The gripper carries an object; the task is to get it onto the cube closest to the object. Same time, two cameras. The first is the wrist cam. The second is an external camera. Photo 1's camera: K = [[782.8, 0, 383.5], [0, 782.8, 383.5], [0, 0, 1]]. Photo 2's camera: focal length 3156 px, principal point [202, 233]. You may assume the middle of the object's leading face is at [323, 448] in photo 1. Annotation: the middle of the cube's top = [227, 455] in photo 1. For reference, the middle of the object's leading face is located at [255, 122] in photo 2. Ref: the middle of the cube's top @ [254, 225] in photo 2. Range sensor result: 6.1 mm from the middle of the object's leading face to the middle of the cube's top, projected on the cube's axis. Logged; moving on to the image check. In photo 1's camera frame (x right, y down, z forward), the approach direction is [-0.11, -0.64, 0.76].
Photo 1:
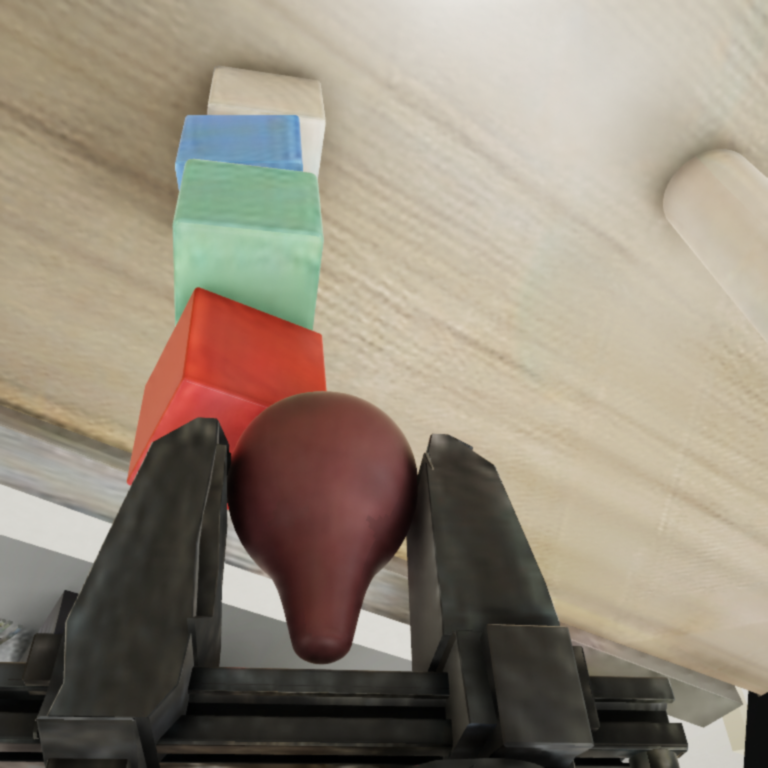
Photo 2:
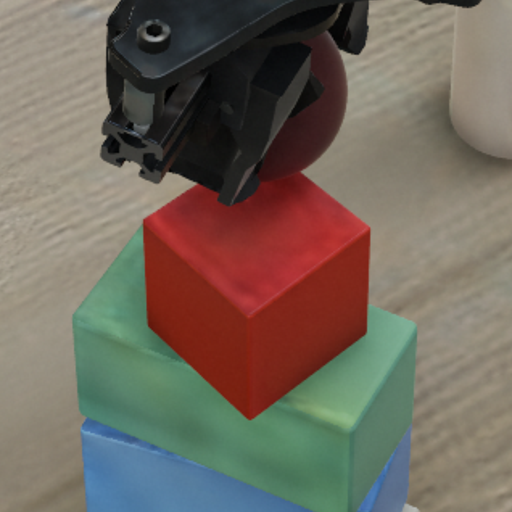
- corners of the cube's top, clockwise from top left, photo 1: [176, 375], [333, 425], [270, 523], [124, 485]
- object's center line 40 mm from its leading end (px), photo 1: [322, 651]
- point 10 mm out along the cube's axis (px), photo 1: [225, 495]
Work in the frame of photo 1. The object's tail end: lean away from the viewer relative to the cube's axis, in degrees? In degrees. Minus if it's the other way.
1.2
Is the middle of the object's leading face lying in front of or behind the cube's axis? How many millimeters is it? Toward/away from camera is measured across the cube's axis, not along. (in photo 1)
in front, 7 mm
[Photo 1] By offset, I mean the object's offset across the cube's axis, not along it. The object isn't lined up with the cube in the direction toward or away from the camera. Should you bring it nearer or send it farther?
Farther
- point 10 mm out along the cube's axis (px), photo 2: [254, 187]
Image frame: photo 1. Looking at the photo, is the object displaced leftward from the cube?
No
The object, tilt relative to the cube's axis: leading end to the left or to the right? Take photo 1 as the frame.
right
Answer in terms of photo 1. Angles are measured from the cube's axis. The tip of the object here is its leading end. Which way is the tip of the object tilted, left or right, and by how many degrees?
Right, 3.1 degrees
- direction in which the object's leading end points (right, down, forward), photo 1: [-0.05, -0.65, 0.76]
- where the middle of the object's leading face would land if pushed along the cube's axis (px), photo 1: [321, 425]
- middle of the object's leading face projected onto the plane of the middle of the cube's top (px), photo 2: [255, 145]
